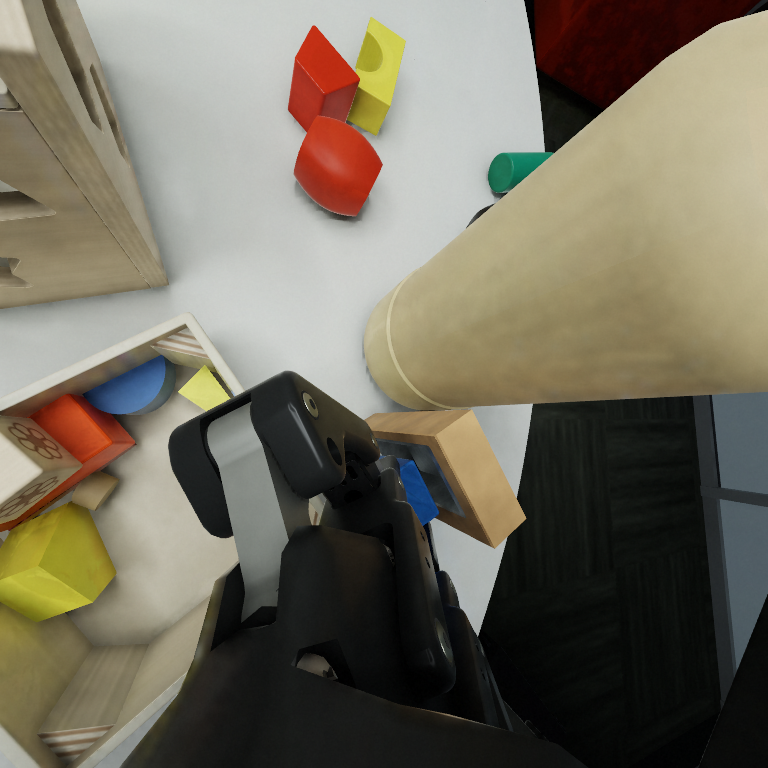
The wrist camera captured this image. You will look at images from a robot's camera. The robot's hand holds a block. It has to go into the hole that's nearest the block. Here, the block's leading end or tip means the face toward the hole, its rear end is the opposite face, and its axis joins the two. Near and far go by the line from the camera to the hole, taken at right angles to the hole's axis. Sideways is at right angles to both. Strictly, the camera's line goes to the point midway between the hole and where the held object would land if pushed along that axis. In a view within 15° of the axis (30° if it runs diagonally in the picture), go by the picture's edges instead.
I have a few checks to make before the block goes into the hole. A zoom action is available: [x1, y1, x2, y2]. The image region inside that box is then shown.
[350, 400, 520, 570]
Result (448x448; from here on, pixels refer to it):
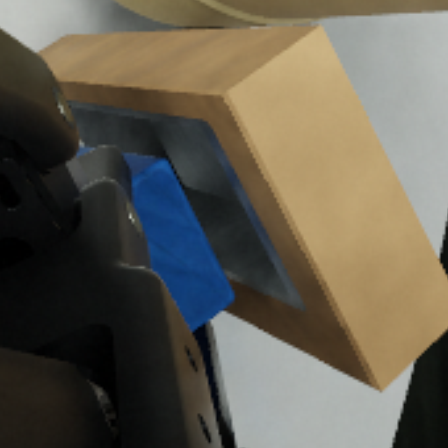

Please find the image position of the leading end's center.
(130, 207)

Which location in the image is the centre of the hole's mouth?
(158, 186)

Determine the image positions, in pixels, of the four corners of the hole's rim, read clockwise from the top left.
(62, 105), (202, 128), (291, 299), (128, 227)

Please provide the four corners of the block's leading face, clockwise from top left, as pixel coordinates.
(48, 138), (168, 155), (240, 300), (102, 245)

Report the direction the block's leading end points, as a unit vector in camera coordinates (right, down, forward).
[0.81, -0.43, 0.41]

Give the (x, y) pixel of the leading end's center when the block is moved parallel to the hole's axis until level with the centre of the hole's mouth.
(147, 195)

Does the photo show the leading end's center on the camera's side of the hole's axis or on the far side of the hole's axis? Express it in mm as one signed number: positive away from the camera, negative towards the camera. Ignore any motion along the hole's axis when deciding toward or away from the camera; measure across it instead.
9.6

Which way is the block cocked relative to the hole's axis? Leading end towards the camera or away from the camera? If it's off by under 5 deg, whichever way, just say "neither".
neither

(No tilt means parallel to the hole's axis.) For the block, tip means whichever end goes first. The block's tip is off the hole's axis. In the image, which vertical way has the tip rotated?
Down

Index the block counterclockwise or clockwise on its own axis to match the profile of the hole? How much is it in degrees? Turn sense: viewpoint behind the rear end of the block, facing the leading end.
clockwise, 2 deg

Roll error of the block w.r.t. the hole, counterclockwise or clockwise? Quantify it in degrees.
counterclockwise, 2 deg

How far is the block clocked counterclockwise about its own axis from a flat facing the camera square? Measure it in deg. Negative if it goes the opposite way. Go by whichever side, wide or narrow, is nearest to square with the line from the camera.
-19
